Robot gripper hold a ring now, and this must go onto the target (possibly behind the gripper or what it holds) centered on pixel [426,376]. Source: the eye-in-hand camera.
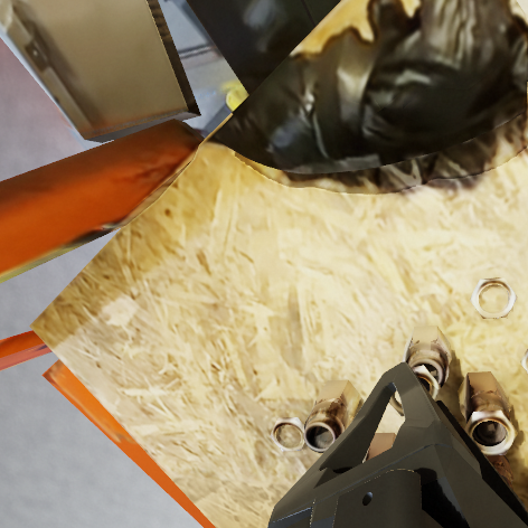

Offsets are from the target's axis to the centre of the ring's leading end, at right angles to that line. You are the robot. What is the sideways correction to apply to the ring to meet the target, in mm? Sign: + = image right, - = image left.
+6.8 mm
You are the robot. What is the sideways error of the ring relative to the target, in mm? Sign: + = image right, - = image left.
-6.8 mm
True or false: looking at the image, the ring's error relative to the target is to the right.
False
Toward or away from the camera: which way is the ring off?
Away from the camera
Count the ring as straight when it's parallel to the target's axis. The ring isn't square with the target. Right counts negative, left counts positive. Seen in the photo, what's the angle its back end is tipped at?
-16°
